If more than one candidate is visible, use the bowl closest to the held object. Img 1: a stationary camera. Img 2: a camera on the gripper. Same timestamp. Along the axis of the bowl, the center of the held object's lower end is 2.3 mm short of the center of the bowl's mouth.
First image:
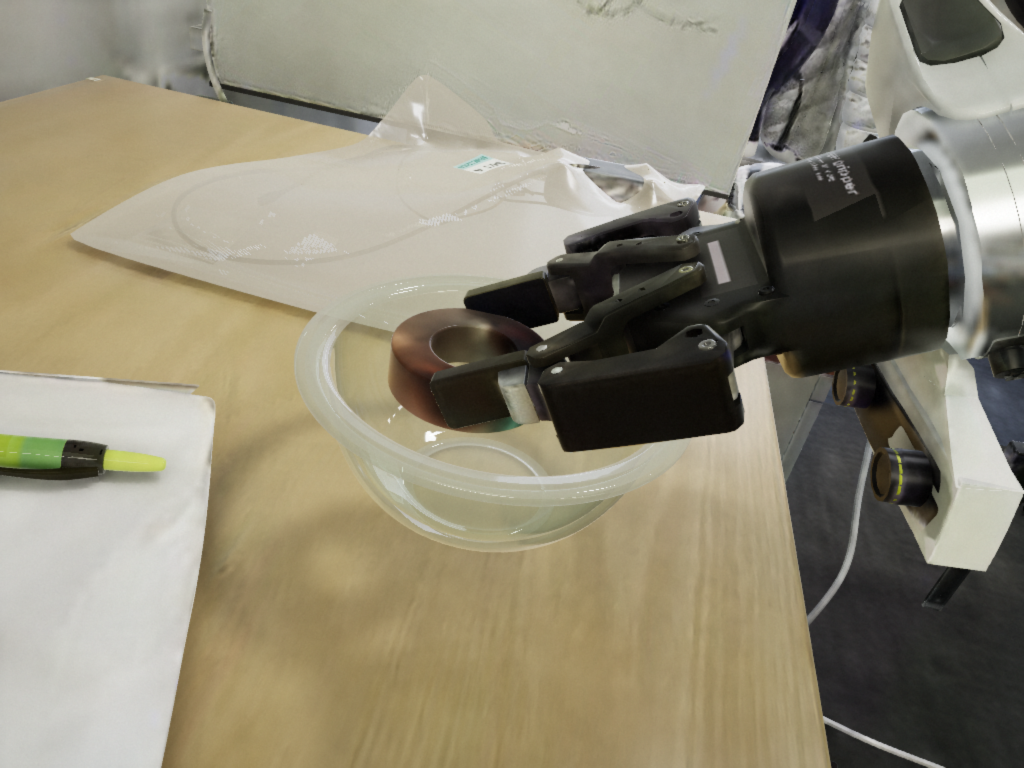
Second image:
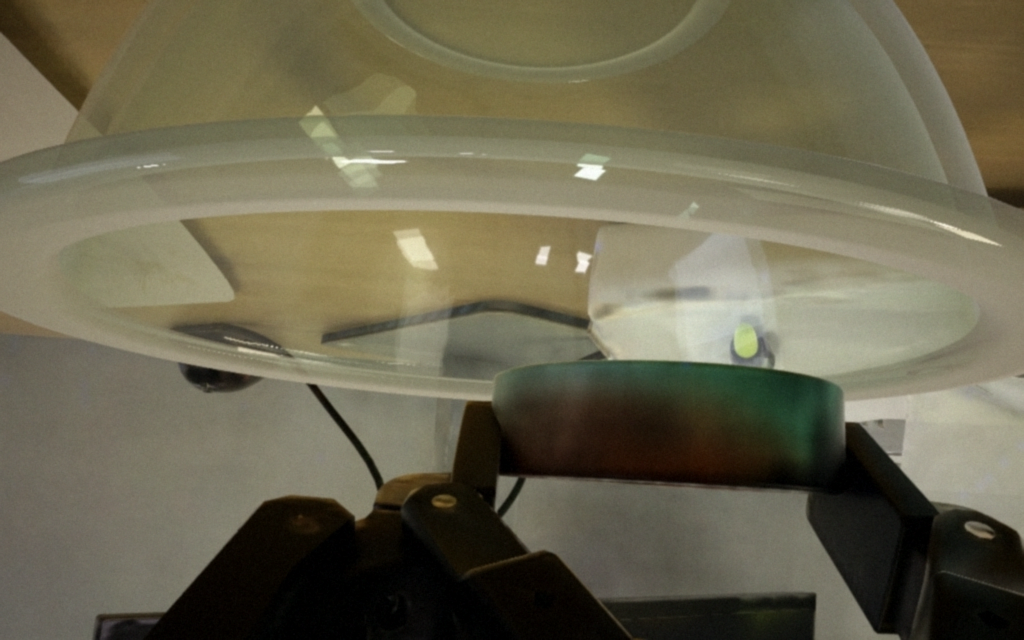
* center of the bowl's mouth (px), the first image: [501, 360]
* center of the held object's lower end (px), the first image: [467, 385]
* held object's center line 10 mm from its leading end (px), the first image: [470, 365]
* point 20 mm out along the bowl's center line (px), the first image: [508, 321]
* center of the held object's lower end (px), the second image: [662, 385]
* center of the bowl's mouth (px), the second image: [514, 356]
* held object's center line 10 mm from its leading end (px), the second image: [661, 437]
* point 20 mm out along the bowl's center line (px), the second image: [507, 467]
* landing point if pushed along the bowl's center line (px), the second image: [662, 373]
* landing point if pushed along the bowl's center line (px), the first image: [466, 390]
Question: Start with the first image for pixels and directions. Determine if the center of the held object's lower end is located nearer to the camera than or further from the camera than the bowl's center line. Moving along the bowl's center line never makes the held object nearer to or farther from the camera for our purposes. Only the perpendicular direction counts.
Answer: nearer
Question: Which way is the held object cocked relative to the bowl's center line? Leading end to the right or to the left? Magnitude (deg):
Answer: 0.1 degrees right
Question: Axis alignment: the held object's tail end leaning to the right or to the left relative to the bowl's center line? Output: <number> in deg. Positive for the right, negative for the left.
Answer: -0.1
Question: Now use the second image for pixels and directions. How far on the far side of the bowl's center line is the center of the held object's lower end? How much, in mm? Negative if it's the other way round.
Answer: +13
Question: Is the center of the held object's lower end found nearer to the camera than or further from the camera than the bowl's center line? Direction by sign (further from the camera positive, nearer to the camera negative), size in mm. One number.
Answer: +13
